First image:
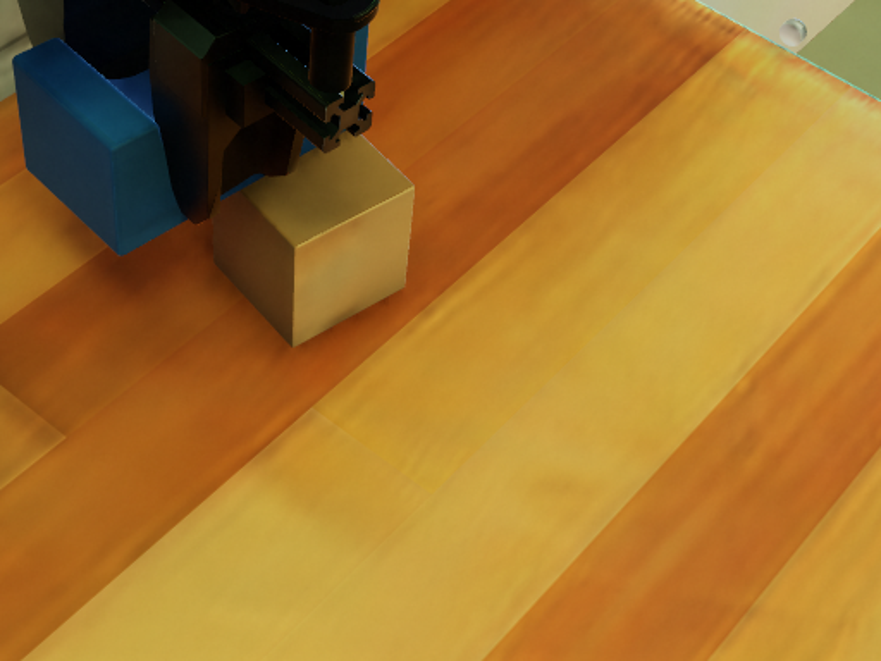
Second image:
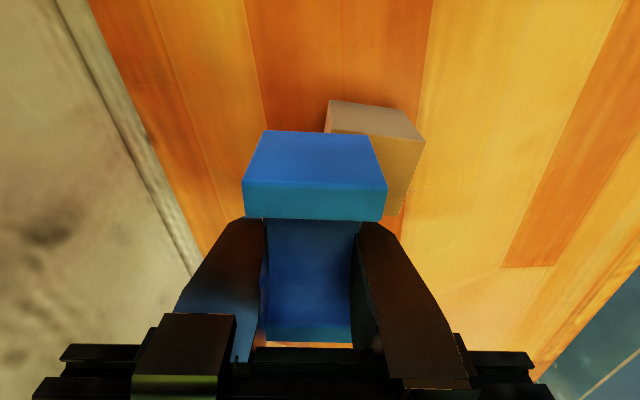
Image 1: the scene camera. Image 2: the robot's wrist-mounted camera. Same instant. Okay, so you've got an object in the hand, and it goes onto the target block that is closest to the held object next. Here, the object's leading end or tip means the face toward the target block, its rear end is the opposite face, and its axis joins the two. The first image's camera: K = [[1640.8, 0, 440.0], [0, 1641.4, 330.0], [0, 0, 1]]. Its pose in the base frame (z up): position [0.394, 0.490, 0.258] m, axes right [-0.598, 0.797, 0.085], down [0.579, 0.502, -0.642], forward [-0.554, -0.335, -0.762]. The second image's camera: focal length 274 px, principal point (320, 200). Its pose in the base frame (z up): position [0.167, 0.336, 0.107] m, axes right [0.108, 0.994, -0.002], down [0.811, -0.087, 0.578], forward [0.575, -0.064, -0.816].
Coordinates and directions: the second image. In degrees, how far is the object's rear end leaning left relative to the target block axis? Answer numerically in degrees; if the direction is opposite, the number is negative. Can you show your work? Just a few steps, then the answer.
Leading end at (312, 215)
20 mm back along its center line: (311, 259)
If it were straight, that would be at (310, 259)
The difference has a component of 0.8 px right
At about 3.52 px/mm, that's 0.8 / 3.52 = 0.2 mm
Its rear end leans asin(0.2 / 20) = 1° that way, so its leading end points left
Final answer: -1
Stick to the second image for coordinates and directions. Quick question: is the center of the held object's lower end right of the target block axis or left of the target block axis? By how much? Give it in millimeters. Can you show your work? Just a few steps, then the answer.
Leading end at (312, 215), target block at (368, 177)
Gap along the axis ≈ 2.8 mm
Pushed straight on, it lands at (312, 210)
Its miss has a component of 58.2 px left
Scale that way ≈ 2.98 px/mm
Offset = 58.2 / 2.98 = 19.5 mm
Final answer: Left, 19.5 mm
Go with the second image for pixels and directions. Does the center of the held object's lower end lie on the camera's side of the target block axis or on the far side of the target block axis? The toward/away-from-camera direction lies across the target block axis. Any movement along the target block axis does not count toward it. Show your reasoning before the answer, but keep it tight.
The second image: leading end at (312, 215), target block at (368, 177)
The first image: leading end at (198, 145), target block at (312, 172)
Let g be the gap along the axis, d the offset away from the second image's camera, and s the offset to the right in the second image
s ≈ -19.5 mm
In the second image it looks 7.3 mm out along the axis: 0.53 g + 0.83 d + 0.17 s = 7.3
In the first image it looks 4.2 mm out along the axis: 0.71 g - 0.56 d - 0.43 s = 4.2
Solving: g = 2.8 mm, d = 11.0 mm
Final answer: Far side
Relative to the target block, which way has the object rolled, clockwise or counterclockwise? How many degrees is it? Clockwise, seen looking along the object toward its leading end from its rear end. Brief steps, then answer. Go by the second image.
Across its leading end, its midline runs from (268, 214) to (355, 217)
Matched to the target block, that would run from (268, 210) to (354, 220)
So it's rolled about 5° counterclockwise
Final answer: Counterclockwise, 5°
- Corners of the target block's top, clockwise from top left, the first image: (206, 158), (329, 101), (418, 185), (294, 249)
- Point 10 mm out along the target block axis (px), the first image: (313, 134)
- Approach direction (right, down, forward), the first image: [-0.08, 0.64, 0.76]
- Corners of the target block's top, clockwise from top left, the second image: (330, 127), (428, 140), (398, 218), (316, 209)
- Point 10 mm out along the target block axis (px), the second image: (372, 195)
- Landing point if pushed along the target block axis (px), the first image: (199, 156)
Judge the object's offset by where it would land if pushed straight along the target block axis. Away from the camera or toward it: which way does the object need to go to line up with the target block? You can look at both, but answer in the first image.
toward
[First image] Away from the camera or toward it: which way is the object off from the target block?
away
